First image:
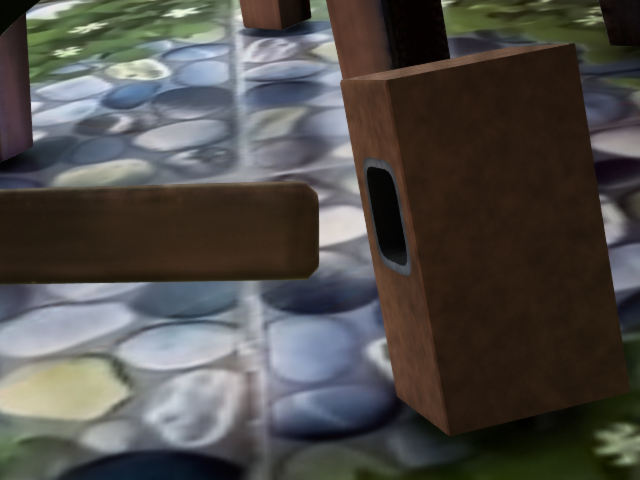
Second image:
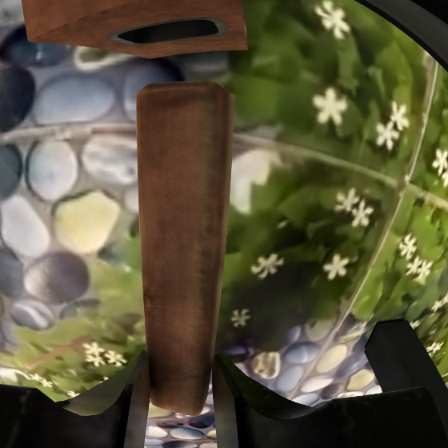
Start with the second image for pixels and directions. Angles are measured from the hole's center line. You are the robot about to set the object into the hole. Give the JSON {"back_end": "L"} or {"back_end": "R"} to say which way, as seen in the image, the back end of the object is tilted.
{"back_end": "L"}

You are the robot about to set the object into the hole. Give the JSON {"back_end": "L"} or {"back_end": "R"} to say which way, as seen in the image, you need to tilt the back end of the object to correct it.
{"back_end": "R"}

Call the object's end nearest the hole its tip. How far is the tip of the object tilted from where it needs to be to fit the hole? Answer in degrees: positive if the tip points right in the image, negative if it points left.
+7°

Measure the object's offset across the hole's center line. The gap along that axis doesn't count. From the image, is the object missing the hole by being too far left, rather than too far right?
No

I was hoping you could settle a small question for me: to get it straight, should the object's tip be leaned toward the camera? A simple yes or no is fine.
Yes

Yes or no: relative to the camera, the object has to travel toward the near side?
No

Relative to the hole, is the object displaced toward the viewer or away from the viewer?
Toward the viewer

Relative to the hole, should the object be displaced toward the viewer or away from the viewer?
Away from the viewer
